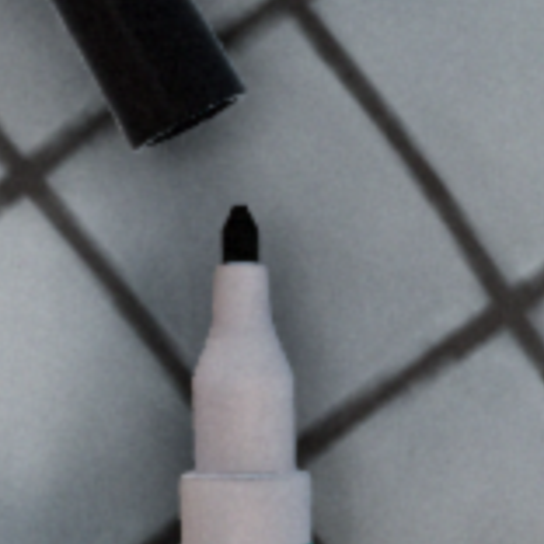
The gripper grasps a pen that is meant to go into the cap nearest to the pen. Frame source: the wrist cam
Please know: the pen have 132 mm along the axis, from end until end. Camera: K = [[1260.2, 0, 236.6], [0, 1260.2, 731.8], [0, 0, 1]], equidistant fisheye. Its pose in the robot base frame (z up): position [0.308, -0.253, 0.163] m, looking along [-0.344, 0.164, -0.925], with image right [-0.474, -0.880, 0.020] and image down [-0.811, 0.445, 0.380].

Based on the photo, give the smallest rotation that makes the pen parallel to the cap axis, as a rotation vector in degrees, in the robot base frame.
[0, -7, 27]
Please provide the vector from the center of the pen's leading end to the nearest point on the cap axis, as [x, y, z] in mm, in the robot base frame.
[0.0, 0.1, -0.4]
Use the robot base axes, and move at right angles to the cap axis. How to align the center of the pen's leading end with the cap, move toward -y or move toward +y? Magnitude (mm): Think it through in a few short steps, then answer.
Move to the right ≈ -0.1 mm, along [0.00, -1.00, 0.03]
Move away from the viewer ≈ 0.4 mm, along [0.00, -0.03, -1.00]
y: -0.1 × -1.0 + 0.4 × -0.03 = 0.1 mm
Final answer: 0.1 mm +y
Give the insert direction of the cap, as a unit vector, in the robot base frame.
[1.00, 0.00, 0.00]
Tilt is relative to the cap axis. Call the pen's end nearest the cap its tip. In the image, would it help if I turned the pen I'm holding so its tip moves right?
No
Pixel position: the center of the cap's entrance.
(191, 122)
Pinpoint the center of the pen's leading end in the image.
(239, 205)
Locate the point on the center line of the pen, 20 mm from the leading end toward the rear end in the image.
(243, 375)
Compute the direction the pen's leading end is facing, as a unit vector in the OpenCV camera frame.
[-0.02, -0.96, -0.27]
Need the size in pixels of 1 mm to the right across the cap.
8.7
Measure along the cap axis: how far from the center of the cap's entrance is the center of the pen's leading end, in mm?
11.2 mm
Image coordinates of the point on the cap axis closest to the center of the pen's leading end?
(238, 206)
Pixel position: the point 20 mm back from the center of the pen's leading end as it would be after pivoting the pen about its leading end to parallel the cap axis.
(320, 355)
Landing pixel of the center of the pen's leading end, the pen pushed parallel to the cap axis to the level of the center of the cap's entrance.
(192, 122)
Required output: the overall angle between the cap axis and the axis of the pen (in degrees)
28
